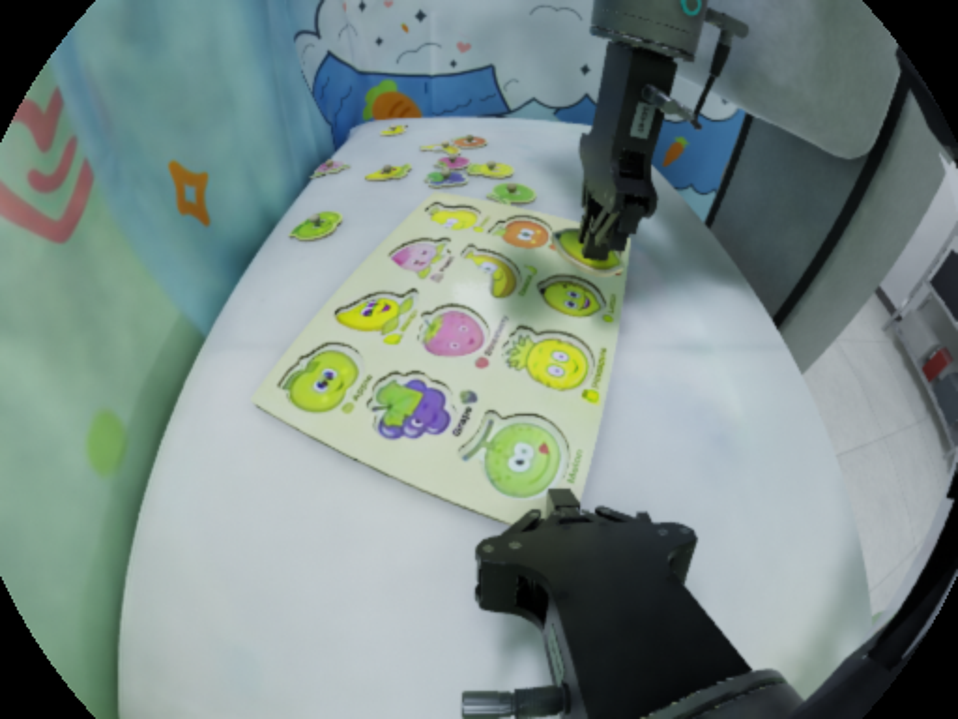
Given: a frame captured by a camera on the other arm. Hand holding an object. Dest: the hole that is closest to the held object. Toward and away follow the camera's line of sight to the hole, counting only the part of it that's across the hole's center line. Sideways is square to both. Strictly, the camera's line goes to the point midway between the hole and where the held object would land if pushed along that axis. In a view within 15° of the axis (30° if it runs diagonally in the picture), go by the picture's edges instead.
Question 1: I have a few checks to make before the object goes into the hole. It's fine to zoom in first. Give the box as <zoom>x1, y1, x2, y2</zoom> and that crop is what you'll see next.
<zoom>460, 180, 650, 370</zoom>
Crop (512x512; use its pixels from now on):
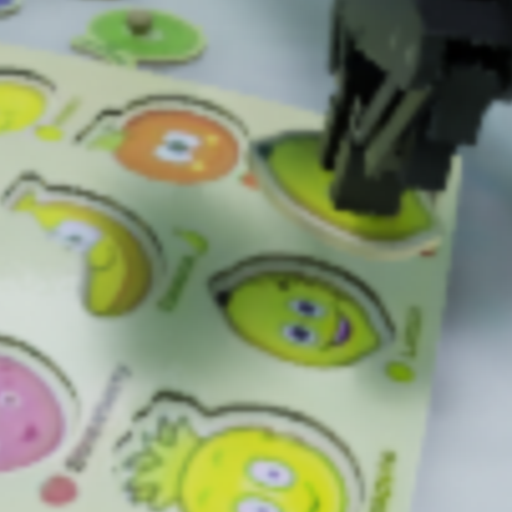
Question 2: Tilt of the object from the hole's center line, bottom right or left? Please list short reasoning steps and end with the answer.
Bottom at (343, 196)
10 mm back along its center line: (357, 168)
If it were straight, that would be at (351, 166)
The difference has a component of 6.4 px right
At about 3.77 px/mm, that's 6.4 / 3.77 = 1.7 mm
Its back end leans asin(1.7 / 10) = 10° that way, so its bottom points left
Answer: left
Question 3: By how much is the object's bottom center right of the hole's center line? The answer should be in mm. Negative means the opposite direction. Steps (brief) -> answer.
Bottom at (343, 196), hole at (303, 306)
Gap along the axis ≈ 42.1 mm
Pushed straight in, it lands at (313, 307)
Its miss has a component of 10.2 px right
Scale that way ≈ 3.33 px/mm
Offset = 10.2 / 3.33 = 3.1 mm
Answer: 3.1
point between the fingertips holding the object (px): (355, 186)
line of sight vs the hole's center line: 49 degrees
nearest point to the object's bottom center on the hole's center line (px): (332, 195)
